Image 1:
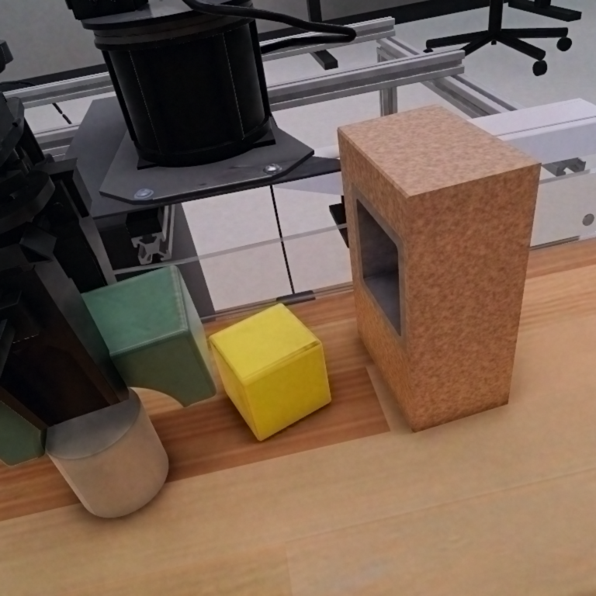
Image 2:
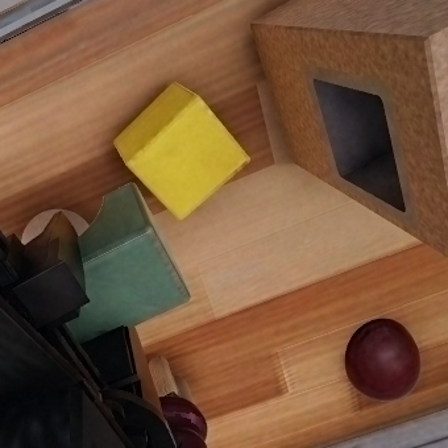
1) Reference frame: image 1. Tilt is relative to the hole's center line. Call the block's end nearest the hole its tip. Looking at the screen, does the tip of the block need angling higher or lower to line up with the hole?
Lower

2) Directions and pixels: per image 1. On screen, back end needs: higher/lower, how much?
Higher, 3°

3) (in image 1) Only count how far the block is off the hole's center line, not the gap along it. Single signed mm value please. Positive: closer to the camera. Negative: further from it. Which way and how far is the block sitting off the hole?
-0.9

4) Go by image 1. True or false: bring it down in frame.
False
